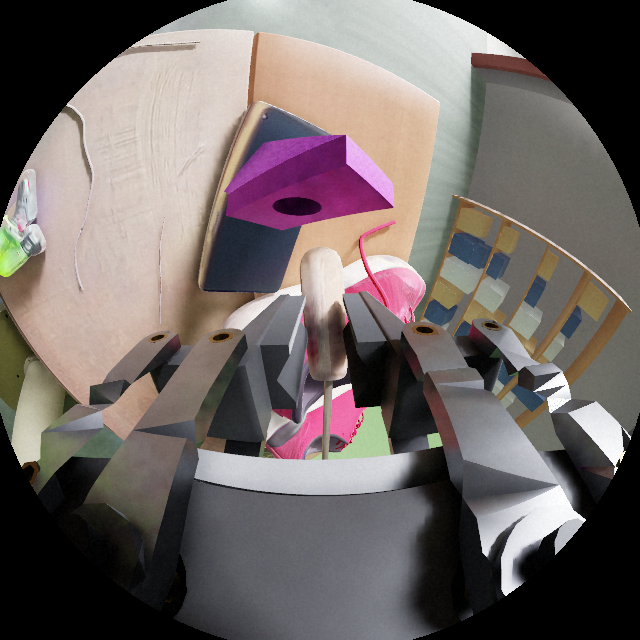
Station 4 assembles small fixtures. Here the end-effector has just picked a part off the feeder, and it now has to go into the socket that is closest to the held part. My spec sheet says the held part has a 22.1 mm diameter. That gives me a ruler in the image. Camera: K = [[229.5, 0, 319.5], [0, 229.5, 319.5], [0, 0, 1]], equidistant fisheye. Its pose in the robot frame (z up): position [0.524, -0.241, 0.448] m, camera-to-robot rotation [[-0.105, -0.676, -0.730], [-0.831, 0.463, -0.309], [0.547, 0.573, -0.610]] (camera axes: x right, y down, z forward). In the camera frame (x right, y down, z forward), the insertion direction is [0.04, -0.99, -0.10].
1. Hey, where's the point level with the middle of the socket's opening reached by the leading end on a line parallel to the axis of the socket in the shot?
(321, 206)

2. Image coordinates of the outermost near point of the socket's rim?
(296, 197)

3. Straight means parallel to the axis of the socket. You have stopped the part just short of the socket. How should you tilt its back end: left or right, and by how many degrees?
Left, 6°

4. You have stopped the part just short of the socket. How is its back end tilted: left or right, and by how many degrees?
Right, 6°

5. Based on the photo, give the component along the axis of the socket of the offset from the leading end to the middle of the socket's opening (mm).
25

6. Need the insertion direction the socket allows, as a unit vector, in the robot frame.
[0.74, -0.46, -0.49]

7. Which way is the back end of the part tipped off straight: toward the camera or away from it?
The back end is tipped toward the camera.

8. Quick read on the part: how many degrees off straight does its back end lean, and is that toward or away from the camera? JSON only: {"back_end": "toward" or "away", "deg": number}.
{"back_end": "toward", "deg": 5}

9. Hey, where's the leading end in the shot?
(319, 248)

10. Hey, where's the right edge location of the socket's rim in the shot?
(322, 208)

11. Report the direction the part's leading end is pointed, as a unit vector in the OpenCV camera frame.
[-0.07, -1.00, -0.02]

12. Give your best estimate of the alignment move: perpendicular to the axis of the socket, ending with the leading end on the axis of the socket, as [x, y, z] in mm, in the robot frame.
[0.2, 10.1, -9.2]

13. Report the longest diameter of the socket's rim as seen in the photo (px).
49

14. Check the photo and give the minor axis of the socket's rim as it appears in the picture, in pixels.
18

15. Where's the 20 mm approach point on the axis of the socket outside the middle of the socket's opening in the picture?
(295, 240)

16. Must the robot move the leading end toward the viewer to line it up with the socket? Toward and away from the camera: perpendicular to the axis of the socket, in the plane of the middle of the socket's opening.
No

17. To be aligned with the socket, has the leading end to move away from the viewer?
Yes

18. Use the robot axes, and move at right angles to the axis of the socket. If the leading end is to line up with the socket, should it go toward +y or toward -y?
+y

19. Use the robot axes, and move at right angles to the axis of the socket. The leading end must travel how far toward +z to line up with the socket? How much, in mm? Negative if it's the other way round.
-9

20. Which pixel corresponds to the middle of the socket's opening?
(297, 207)

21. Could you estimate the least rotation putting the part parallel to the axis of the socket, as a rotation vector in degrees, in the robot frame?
[-5, -6, -2]

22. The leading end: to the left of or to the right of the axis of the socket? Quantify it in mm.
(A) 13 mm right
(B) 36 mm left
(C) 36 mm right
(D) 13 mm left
A

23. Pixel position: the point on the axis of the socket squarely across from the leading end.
(294, 249)

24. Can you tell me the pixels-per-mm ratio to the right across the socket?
1.8

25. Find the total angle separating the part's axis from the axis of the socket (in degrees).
7
